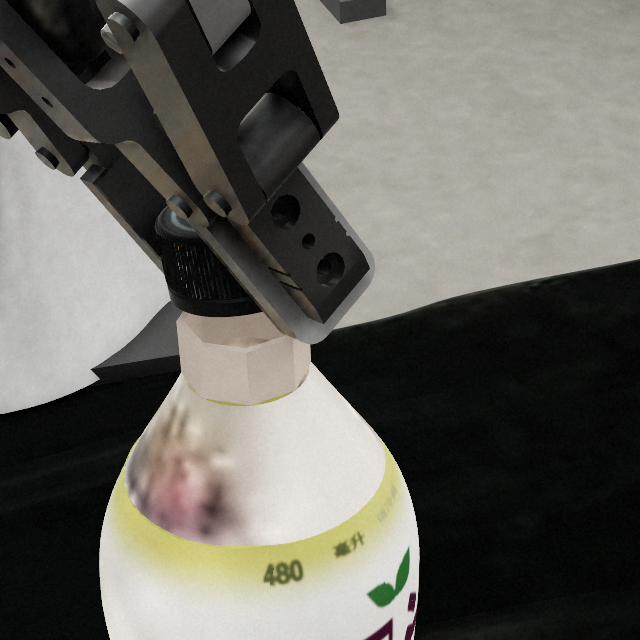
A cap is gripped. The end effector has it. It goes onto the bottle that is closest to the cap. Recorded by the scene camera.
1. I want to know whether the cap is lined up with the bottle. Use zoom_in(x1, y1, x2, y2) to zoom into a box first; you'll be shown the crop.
zoom_in(110, 140, 370, 400)
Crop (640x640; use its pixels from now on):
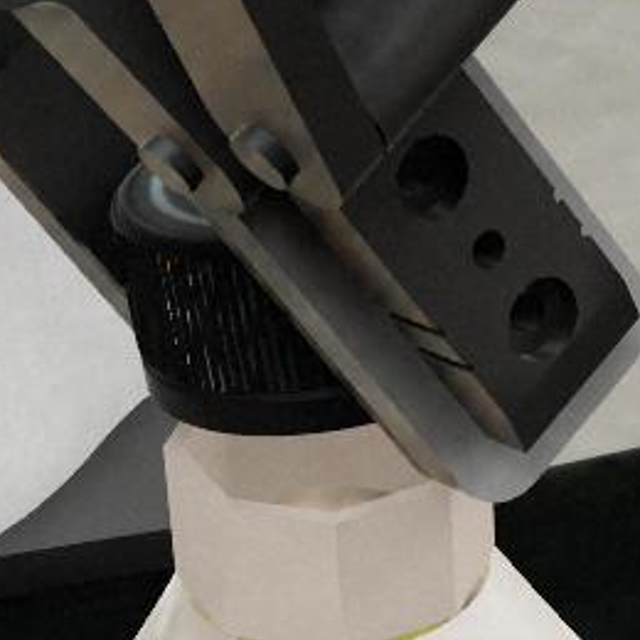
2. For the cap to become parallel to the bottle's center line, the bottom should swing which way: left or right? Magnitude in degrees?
left, 7 deg
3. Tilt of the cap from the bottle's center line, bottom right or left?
right
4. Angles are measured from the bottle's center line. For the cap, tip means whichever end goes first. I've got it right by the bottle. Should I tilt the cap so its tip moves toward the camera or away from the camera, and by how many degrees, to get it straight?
Tip away from the camera, 8°
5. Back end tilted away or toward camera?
away
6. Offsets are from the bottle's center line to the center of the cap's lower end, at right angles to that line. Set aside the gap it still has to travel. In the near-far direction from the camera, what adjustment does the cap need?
Move it nearer the camera.
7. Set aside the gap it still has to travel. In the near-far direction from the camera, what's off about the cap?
It's too far from the camera.
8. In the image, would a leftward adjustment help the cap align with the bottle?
Yes
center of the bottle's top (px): (325, 432)
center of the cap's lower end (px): (341, 347)
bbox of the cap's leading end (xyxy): [148, 262, 537, 437]
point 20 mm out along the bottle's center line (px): (308, 217)
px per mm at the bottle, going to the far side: 6.8
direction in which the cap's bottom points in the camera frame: [0.17, 0.89, 0.43]
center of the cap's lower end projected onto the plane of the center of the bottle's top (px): (347, 412)
